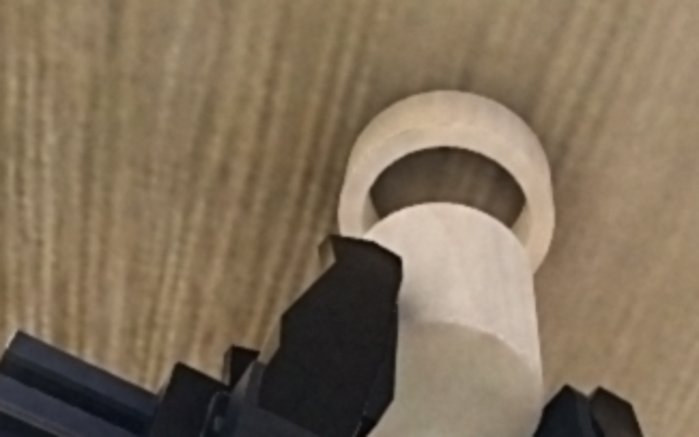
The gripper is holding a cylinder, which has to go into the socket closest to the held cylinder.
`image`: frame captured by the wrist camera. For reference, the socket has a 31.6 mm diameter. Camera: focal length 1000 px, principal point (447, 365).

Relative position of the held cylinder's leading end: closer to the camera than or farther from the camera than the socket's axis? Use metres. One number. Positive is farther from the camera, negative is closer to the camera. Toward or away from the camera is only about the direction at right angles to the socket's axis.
-0.009
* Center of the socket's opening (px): (445, 225)
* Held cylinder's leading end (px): (440, 283)
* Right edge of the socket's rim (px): (530, 230)
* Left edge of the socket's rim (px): (361, 220)
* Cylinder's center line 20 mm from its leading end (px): (437, 361)
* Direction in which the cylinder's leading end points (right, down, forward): [0.01, -0.61, 0.79]
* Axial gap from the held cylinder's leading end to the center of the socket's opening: 0.034 m
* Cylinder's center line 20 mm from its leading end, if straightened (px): (435, 362)
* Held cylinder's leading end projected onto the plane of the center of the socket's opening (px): (446, 181)
